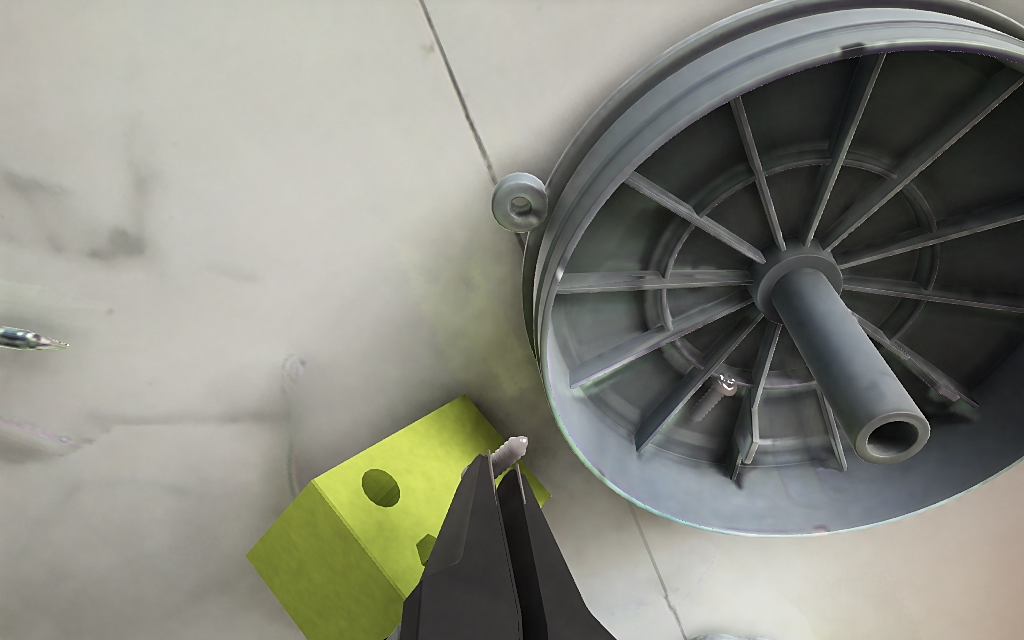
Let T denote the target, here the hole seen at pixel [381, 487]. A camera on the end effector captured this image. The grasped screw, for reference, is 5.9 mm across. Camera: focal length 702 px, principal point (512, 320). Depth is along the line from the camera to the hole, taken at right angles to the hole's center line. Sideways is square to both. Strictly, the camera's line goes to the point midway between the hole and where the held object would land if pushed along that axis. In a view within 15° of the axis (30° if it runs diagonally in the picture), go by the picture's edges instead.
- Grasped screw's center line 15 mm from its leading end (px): (526, 438)
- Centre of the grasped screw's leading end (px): (472, 485)
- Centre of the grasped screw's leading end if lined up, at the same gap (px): (446, 419)
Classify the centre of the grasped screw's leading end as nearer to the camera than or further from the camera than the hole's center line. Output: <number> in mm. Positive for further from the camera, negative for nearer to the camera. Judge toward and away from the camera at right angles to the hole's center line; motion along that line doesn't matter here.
-7.5
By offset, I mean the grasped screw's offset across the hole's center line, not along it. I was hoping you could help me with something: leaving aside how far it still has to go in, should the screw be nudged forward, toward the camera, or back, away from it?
back
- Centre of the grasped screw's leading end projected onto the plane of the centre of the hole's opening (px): (400, 552)
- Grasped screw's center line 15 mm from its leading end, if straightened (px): (527, 433)
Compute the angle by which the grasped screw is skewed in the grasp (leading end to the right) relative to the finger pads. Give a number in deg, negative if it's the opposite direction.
-5
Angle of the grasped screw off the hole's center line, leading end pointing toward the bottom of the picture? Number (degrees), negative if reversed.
-1
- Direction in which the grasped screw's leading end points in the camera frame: [-0.59, 0.61, 0.53]
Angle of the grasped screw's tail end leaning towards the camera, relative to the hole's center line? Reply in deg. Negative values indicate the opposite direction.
4
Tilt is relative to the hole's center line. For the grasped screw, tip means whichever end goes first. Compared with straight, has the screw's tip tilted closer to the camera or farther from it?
Farther from the camera.
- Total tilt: 4°
